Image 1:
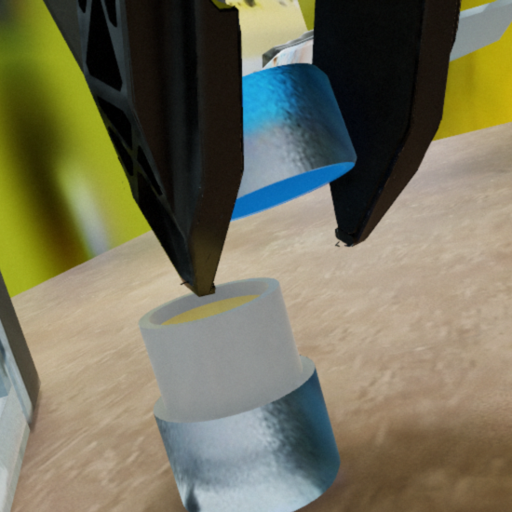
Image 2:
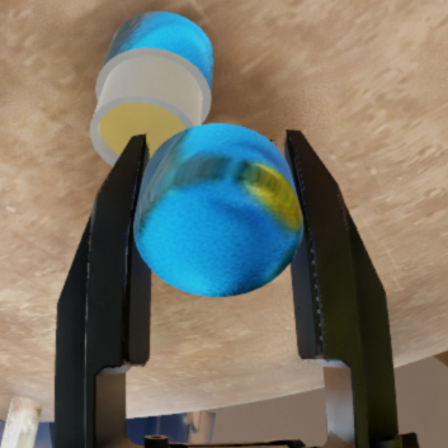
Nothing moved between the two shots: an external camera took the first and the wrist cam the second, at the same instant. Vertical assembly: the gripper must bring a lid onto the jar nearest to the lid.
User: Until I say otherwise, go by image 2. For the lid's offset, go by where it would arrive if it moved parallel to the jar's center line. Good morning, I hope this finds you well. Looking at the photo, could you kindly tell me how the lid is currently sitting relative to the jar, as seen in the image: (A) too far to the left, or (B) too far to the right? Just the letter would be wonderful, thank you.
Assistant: B

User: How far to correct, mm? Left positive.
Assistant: 18.6 mm

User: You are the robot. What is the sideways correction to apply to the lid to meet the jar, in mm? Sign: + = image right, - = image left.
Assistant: -18.6 mm

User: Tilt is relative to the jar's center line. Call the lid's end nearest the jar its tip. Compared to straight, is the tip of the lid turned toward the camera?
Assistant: No

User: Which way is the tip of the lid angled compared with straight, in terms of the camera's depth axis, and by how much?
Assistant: Away from the camera, 15°

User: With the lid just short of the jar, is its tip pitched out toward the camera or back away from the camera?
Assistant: Back away from the camera
